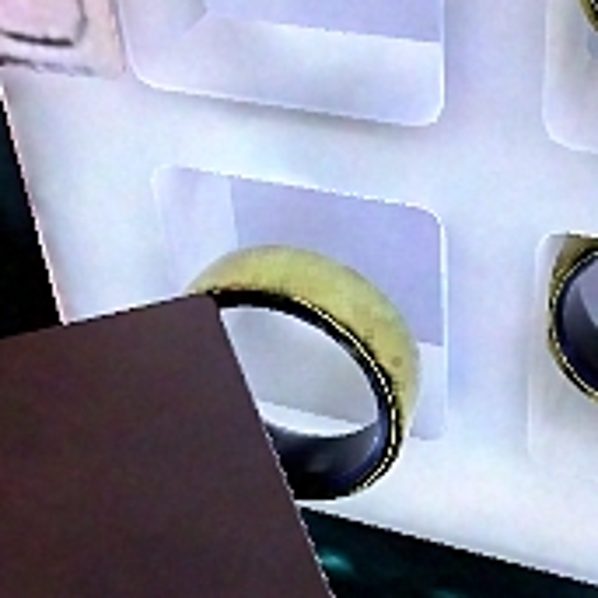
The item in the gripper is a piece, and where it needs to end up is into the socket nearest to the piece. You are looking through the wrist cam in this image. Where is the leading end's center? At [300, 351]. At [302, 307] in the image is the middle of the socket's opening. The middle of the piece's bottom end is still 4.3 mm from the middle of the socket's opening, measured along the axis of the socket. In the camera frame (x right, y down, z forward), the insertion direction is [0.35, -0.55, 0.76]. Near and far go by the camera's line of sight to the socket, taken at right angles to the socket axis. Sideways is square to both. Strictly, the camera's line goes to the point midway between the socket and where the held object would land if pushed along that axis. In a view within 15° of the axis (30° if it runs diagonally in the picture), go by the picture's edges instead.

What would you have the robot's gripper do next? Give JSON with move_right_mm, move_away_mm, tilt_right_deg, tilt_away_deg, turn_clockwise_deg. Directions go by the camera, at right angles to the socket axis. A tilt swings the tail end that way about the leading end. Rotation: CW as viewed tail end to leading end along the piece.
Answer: {"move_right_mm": -1.9, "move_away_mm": -0.5, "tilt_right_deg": 0, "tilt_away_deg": 6, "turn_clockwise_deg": 0}

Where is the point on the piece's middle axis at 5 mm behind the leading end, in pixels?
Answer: [280, 385]

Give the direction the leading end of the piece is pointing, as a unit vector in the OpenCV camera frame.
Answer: [0.30, -0.49, 0.82]

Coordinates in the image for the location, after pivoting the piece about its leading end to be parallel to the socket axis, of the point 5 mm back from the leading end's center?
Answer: [278, 388]

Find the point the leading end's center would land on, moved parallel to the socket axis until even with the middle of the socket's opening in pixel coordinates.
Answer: [317, 321]
